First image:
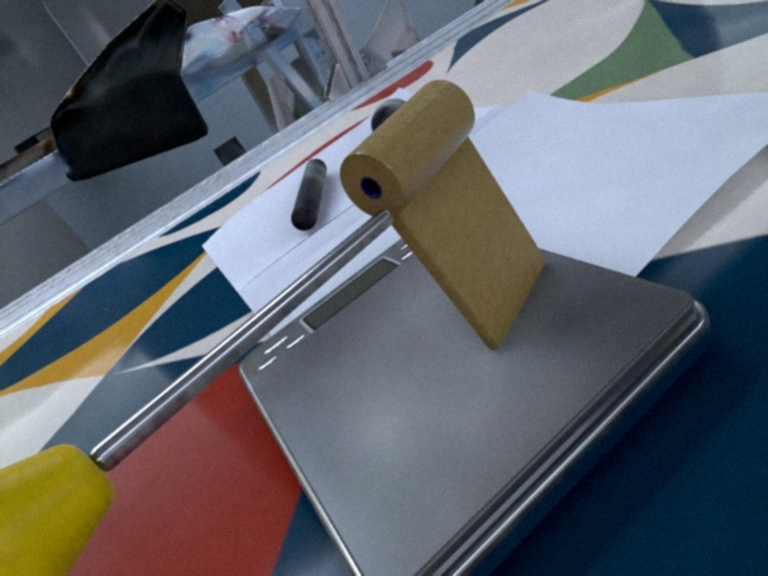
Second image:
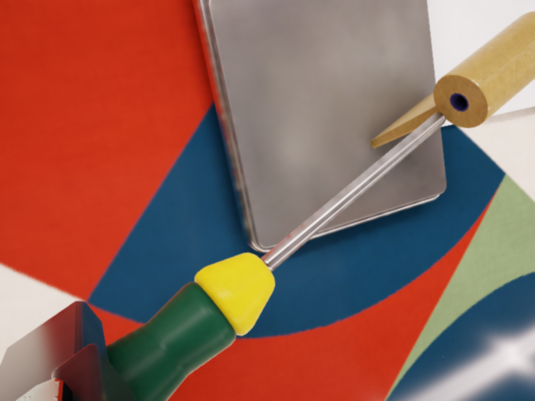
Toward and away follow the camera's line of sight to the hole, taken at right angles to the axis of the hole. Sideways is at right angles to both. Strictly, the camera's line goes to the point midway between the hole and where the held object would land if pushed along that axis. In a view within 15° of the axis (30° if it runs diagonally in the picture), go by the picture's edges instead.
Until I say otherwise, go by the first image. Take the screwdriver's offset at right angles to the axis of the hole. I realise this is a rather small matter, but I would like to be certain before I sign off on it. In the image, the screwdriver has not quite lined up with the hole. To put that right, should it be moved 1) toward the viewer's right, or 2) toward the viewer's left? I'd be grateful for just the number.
2
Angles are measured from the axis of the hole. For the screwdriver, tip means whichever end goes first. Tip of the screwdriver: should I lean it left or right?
Left.
